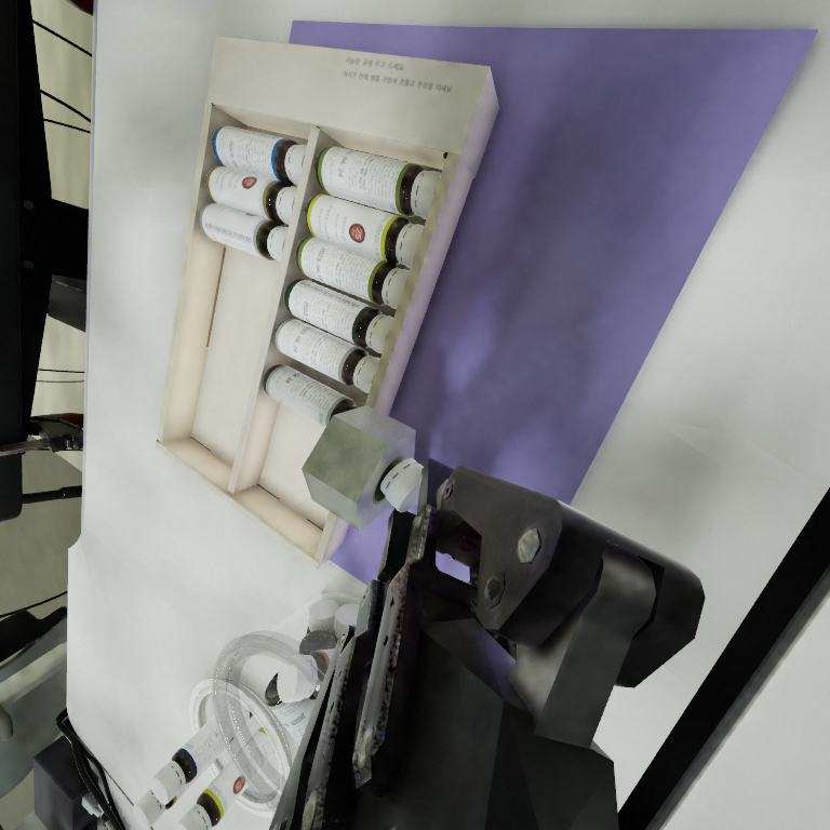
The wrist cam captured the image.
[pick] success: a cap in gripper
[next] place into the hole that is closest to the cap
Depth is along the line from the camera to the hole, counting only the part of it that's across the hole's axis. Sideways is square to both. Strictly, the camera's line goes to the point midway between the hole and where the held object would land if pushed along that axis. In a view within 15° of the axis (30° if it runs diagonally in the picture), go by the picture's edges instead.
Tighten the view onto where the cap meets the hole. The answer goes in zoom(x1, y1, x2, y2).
zoom(330, 400, 460, 530)
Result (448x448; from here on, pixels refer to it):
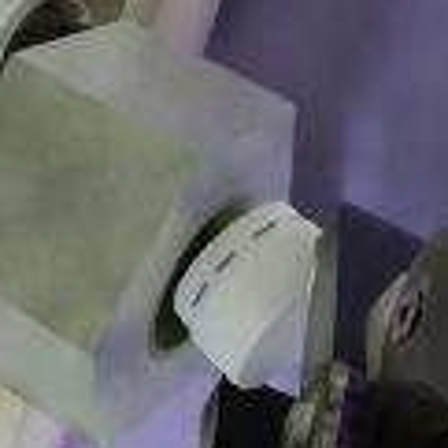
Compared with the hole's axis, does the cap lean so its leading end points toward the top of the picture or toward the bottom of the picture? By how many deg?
up, 16°
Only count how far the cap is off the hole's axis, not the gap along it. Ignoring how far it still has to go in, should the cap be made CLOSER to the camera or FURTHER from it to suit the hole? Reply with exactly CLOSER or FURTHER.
FURTHER
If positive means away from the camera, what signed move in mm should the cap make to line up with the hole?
+4 mm
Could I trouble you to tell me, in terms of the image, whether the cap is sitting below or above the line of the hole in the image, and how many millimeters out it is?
Above, 4 mm
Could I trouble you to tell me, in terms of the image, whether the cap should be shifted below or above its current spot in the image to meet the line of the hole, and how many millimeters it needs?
Below, 4 mm
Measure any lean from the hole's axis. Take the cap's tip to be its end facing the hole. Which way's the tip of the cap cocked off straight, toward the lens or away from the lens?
Away
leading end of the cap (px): (233,259)
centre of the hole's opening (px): (203,276)
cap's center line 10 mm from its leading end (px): (282,312)
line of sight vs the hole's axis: 71°
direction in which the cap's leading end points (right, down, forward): [-0.66, -0.61, 0.43]
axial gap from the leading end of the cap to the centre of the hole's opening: 4 mm
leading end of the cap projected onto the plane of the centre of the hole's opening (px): (210,245)
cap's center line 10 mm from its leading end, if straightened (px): (296,295)
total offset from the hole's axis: 6 mm
